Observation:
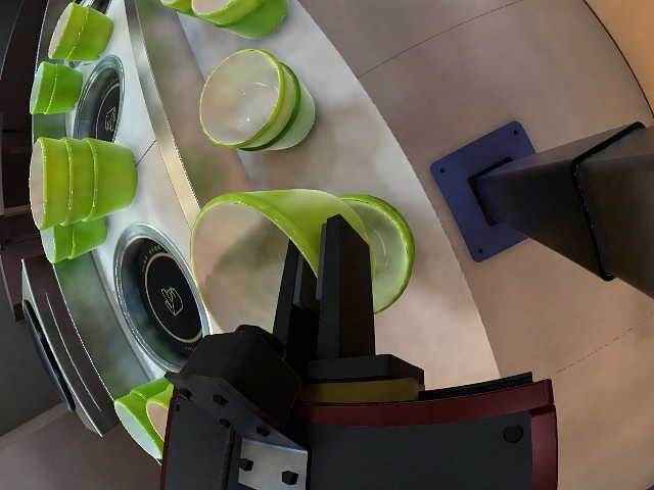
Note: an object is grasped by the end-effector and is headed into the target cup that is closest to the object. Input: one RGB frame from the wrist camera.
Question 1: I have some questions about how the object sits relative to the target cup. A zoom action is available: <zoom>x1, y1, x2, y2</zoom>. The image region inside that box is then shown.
<zoom>190, 100, 470, 380</zoom>
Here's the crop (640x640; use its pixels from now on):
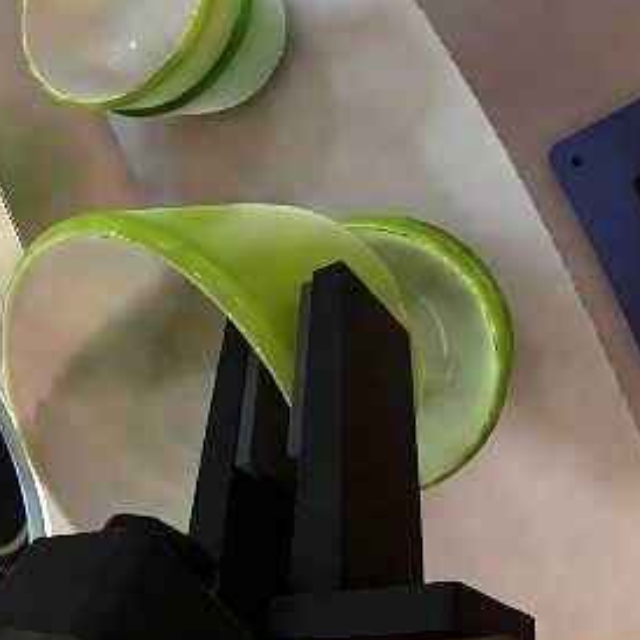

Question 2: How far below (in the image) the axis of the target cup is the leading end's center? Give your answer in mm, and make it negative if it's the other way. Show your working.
Leading end at (289, 348), target cup at (359, 366)
Gap along the axis ≈ 43.7 mm
Pushed straight in, it lands at (333, 324)
Its miss has a component of 40.4 px toward the top of the picture
Scale that way ≈ 2.61 px/mm
Offset = 40.4 / 2.61 = 15.5 mm
Answer: -15.5

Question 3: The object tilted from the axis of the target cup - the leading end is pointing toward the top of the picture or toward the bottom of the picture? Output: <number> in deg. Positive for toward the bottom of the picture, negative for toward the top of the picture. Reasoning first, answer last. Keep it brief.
Leading end at (289, 348)
50 mm back along its center line: (184, 418)
If it were straight, that would be at (211, 392)
The difference has a component of 31.9 px toward the bottom of the picture
At about 3.82 px/mm, that's 31.9 / 3.82 = 8.4 mm
Its tail end leans asin(8.4 / 50) = 10° that way, so its leading end points toward the top of the picture
Answer: -10

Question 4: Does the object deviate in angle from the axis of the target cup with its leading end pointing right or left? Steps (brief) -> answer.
Leading end at (289, 348)
50 mm back along its center line: (184, 418)
If it were straight, that would be at (211, 392)
The difference has a component of 32.3 px left
At about 3.49 px/mm, that's 32.3 / 3.49 = 9.3 mm
Its tail end leans asin(9.3 / 50) = 11° that way, so its leading end points right
Answer: right

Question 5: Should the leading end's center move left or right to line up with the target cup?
right

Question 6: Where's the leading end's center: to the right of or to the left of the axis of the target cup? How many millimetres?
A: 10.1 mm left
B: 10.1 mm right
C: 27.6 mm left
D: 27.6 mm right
A

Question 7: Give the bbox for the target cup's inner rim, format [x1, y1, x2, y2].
[236, 229, 496, 492]

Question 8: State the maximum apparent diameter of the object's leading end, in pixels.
289 px

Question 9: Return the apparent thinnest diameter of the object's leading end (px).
223 px

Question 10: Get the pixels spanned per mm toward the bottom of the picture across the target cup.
2.6

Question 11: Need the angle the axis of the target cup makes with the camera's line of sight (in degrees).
22°

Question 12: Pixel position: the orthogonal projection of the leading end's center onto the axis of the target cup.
(319, 399)
